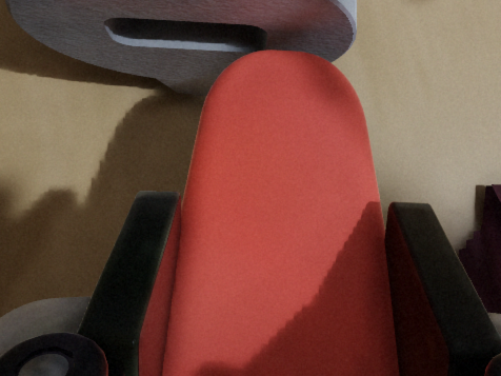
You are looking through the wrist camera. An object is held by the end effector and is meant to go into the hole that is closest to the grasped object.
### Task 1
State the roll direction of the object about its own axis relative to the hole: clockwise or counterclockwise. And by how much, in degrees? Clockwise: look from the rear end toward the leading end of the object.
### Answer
0.9° counterclockwise
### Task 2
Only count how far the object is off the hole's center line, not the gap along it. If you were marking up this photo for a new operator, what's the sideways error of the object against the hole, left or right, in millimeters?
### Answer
Right, 23 mm
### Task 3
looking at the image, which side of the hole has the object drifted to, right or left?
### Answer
right
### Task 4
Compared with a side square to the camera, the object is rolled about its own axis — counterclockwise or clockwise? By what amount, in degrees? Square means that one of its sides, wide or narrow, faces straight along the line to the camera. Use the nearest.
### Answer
3.4° clockwise
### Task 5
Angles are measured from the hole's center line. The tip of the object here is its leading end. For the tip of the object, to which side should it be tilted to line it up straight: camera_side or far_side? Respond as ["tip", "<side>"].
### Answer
["tip", "camera_side"]
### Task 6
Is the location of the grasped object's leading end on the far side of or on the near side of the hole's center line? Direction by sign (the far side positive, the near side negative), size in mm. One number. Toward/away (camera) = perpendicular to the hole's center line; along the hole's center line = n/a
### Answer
-3
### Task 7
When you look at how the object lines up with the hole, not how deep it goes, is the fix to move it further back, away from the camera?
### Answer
Yes
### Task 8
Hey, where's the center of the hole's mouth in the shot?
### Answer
(187, 36)
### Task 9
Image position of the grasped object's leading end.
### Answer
(283, 68)
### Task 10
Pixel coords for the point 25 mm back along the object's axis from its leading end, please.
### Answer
(282, 159)
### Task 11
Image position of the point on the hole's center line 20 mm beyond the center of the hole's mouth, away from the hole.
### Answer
(180, 116)
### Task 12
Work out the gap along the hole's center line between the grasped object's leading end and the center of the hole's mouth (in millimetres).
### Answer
8
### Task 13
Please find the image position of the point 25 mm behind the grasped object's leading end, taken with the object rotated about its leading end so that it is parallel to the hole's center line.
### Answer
(279, 174)
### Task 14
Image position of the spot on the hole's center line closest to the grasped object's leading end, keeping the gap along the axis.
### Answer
(184, 65)
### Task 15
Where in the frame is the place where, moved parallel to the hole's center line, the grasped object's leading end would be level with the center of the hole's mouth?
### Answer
(284, 38)
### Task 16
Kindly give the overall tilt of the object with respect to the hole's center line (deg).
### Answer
22.5
